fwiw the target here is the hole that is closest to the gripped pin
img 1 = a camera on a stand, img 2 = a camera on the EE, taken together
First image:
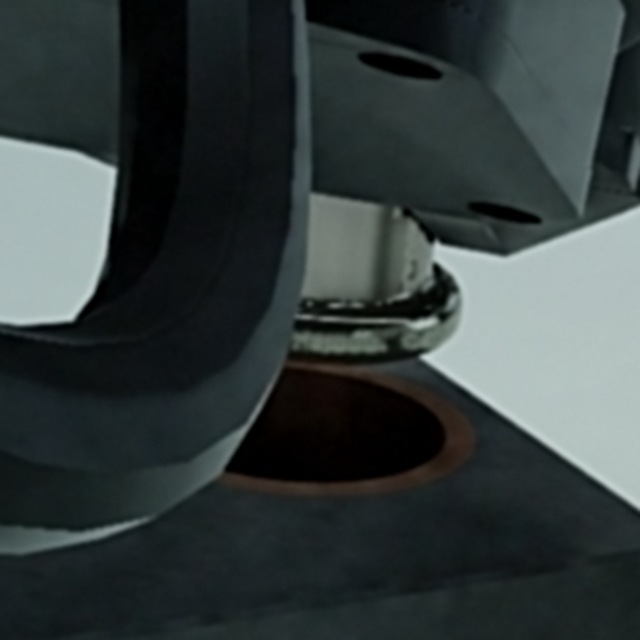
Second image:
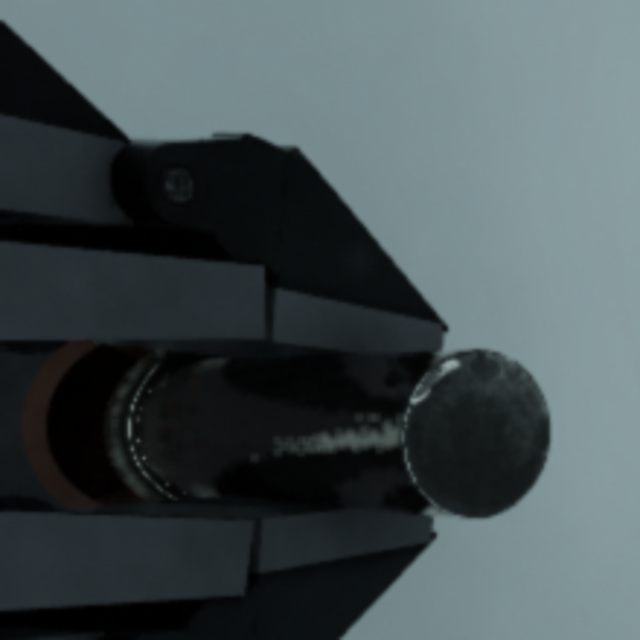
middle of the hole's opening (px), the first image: (291, 422)
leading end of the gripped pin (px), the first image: (313, 318)
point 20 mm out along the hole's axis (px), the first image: (312, 207)
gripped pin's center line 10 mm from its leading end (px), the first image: (324, 211)
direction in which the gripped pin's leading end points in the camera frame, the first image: [-0.13, 0.95, 0.30]
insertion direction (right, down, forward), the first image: [-0.13, 0.94, 0.31]
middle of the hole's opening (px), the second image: (158, 422)
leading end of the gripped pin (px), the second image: (204, 426)
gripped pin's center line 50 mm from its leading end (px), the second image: (407, 432)
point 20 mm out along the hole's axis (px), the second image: (225, 424)
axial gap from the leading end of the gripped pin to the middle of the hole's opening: 9 mm
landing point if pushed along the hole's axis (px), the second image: (174, 425)
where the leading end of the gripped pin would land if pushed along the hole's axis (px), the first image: (303, 415)
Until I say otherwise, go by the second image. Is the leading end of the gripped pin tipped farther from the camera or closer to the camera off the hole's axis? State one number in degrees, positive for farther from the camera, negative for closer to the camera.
-1
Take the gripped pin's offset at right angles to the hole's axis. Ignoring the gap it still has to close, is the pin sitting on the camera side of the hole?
No
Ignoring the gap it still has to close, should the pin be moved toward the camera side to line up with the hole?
Yes
